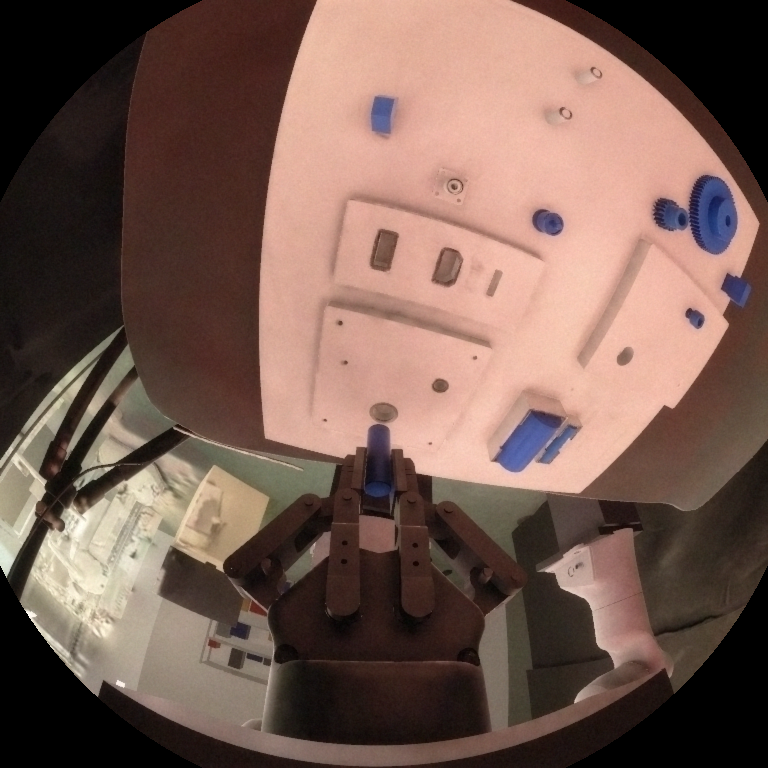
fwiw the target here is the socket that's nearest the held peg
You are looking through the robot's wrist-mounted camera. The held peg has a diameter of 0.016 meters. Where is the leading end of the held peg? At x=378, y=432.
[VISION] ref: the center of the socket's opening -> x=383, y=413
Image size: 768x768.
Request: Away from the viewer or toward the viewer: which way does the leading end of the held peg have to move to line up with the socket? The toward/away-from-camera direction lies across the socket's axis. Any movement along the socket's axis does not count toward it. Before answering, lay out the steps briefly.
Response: Leading end at x=378, y=432, socket at x=383, y=413
Gap along the axis ≈ 23.7 mm
Pushed straight in, it lands at x=381, y=408
Its miss has a component of 3.9 px toward the viewer
Scale that way ≈ 0.94 px/mm
Offset = 3.9 / 0.94 = 4.1 mm
Answer: Away
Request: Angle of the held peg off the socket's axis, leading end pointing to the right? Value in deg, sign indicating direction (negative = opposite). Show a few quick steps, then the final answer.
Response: Leading end at x=378, y=432
30 mm back along its center line: x=378, y=464
If it were straight, that would be at x=374, y=466
The difference has a component of 3.3 px to the right
At about 1.6 px/mm, that's 3.3 / 1.6 = 2.1 mm
Its rear end leans asin(2.1 / 30) = 4° that way, so its leading end points to the left
Answer: -4
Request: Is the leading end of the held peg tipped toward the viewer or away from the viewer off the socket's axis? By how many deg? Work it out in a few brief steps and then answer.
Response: Leading end at x=378, y=432
30 mm back along its center line: x=378, y=464
If it were straight, that would be at x=374, y=466
The difference has a component of 2.4 px toward the viewer
At about 0.91 px/mm, that's 2.4 / 0.91 = 2.6 mm
Its rear end leans asin(2.6 / 30) = 5° that way, so its leading end points away from the viewer
Answer: Away, 5°
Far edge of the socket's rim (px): x=382, y=420
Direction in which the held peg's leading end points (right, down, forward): [0.00, -0.55, 0.83]
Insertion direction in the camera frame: [0.08, -0.62, 0.78]
